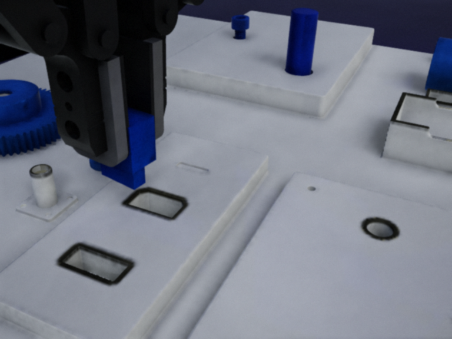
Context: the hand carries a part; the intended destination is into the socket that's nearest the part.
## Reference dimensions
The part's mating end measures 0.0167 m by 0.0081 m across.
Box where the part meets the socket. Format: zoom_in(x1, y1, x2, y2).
zoom_in(30, 70, 230, 270)
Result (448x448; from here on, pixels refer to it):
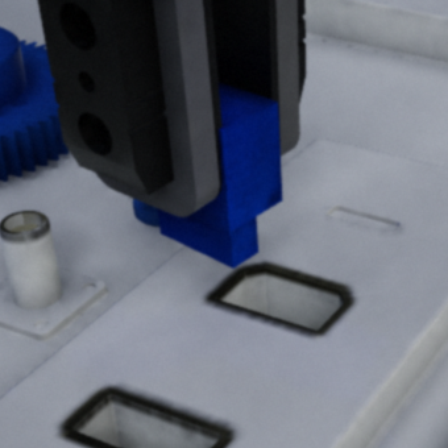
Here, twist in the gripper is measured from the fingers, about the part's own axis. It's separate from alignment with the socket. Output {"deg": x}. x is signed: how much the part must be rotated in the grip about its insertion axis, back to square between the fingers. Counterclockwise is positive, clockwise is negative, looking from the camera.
{"deg": 3}
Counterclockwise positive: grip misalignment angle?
-3°
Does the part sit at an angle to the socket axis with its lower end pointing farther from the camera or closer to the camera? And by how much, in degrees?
1° closer
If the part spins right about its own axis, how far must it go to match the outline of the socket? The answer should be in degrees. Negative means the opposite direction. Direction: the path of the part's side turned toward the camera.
10
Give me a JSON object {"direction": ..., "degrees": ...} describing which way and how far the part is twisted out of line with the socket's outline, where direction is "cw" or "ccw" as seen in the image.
{"direction": "cw", "degrees": 10}
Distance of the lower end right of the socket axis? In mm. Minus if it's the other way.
-11
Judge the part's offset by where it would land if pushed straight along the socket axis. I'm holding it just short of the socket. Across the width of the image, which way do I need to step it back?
To the right.
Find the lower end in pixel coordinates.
[213, 240]
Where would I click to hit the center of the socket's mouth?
[283, 295]
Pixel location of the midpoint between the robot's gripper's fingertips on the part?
[194, 125]
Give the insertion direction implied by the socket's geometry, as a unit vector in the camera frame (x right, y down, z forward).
[-0.03, 0.85, 0.53]
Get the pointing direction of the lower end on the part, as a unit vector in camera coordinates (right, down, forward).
[-0.03, 0.85, 0.52]
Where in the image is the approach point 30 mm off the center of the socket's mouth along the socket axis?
[274, 139]
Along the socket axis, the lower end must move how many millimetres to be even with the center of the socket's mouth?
11 mm
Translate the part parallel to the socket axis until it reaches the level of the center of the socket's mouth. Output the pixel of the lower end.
[219, 296]
